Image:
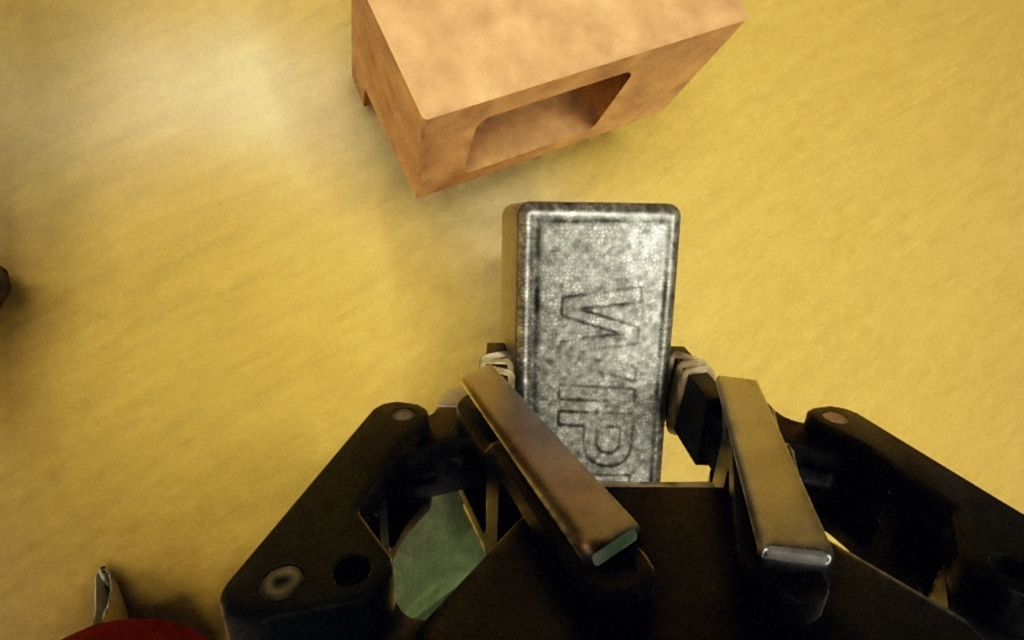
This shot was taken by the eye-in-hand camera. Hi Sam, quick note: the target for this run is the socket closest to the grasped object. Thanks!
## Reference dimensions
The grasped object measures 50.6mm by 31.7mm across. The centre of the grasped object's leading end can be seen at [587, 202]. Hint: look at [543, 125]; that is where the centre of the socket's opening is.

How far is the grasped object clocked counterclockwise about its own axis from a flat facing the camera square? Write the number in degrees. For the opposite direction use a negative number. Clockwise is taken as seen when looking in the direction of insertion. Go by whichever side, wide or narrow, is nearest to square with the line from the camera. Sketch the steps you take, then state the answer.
Across its leading end, its midline runs from [512, 201] to [657, 203]
Square to the camera, that would run from [511, 202] to [666, 203]
So it's rolled about 20° clockwise
Answer: -20
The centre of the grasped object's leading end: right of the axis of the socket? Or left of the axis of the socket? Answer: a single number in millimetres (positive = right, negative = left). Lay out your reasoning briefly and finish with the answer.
Leading end at [587, 202], socket at [543, 125]
Gap along the axis ≈ 28.2 mm
Pushed straight in, it lands at [548, 123]
Its miss has a component of 5.5 px right
Scale that way ≈ 3.26 px/mm
Offset = 5.5 / 3.26 = 1.7 mm
Answer: 1.7
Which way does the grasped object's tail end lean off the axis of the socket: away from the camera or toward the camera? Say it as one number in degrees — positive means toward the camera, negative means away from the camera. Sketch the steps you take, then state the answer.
If it were straight, the grasped object would be seen about 79° from end-on
It's seen about 88° from end-on
Its tail end leans 88 - 79 = 9° away from the camera, so its leading end points toward the camera
Answer: -9
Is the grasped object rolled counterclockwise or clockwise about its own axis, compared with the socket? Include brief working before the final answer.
Across its leading end, its midline runs from [512, 201] to [657, 203]
Matched to the socket, that would run from [514, 201] to [653, 204]
So it's rolled about 6° counterclockwise
Answer: Counterclockwise
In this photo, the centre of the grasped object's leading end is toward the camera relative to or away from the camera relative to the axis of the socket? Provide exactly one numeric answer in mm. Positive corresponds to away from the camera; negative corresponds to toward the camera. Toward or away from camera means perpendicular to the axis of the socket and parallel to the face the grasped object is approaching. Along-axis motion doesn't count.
0.5
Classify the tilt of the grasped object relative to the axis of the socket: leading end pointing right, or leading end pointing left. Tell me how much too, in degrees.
Right, 28°
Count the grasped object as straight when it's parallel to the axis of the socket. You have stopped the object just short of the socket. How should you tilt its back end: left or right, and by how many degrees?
Right, 28°
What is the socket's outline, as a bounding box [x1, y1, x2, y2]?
[462, 69, 635, 175]
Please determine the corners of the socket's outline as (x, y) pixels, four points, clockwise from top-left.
[477, 120], [635, 69], [592, 129], [462, 175]
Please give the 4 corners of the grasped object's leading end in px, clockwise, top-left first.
[503, 203], [522, 200], [681, 202], [637, 204]
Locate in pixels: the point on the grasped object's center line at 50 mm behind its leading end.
[581, 356]
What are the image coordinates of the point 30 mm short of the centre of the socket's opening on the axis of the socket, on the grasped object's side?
[584, 210]
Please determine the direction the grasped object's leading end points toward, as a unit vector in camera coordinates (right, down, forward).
[0.01, -0.98, -0.20]
